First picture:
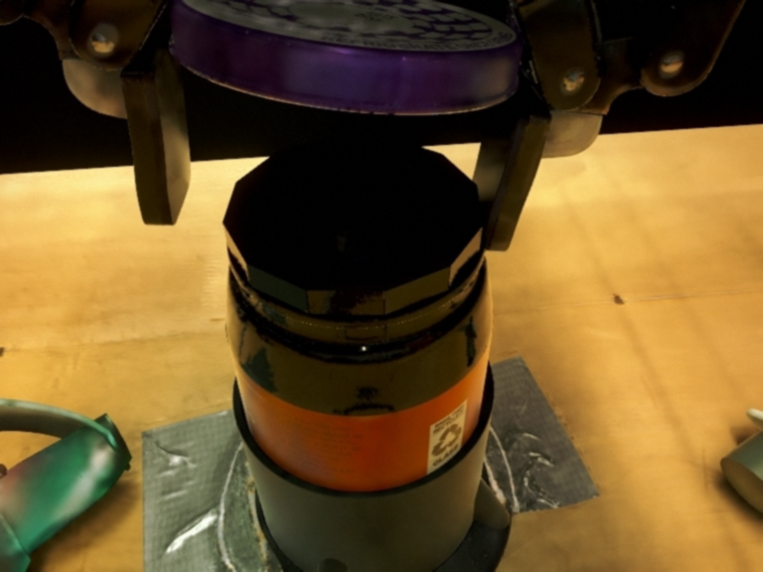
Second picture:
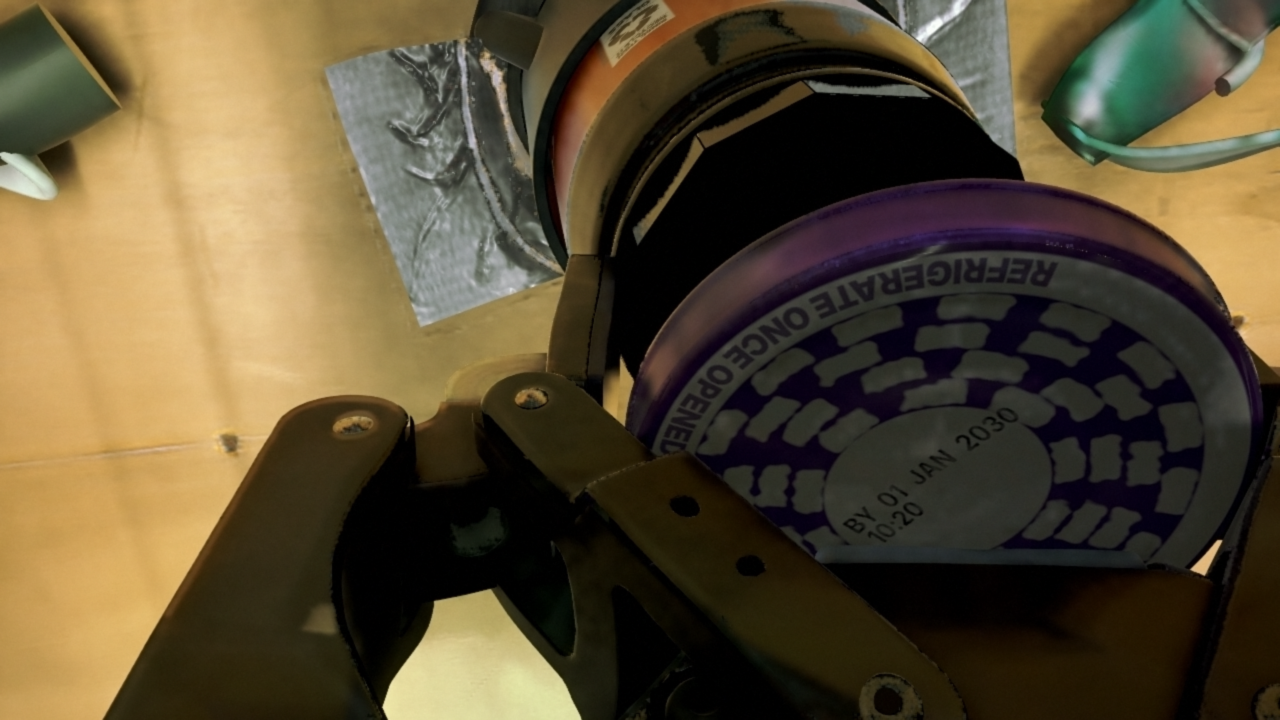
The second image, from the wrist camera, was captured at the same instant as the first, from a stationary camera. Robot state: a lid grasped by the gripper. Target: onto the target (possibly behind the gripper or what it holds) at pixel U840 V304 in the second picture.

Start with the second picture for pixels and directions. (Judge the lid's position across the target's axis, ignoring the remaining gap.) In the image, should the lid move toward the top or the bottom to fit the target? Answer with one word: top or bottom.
top
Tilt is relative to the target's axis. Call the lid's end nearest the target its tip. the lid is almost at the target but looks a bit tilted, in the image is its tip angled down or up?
its tip is angled up.
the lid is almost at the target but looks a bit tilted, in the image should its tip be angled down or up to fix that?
its tip should be angled down.
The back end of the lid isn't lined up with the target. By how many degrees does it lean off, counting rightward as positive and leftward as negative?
-8°
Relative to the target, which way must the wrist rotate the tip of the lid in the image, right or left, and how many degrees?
Left, 8 degrees
